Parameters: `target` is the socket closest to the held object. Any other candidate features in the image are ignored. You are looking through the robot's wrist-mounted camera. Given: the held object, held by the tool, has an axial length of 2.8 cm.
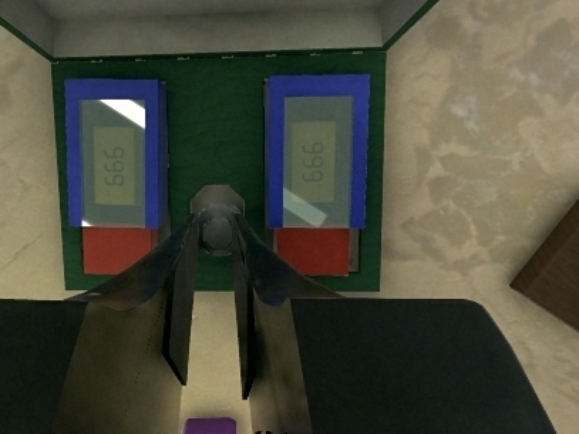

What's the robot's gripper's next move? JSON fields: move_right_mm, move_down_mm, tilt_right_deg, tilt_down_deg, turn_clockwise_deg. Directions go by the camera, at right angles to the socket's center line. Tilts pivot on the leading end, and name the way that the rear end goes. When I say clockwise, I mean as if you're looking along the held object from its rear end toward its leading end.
{"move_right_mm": -2.0, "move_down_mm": -7.1, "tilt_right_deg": -1, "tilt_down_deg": 9, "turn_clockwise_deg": 0}
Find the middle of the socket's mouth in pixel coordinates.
(216, 212)
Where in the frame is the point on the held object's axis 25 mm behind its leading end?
(219, 233)
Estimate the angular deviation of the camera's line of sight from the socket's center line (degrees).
13.1°
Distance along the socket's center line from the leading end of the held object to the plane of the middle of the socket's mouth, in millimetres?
Unclear from nearly end-on: roughly 0 to 8 mm. A side view would settle it.
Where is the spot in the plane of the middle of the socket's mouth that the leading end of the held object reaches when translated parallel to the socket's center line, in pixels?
(220, 225)
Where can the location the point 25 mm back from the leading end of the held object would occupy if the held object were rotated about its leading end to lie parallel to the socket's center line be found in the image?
(218, 241)
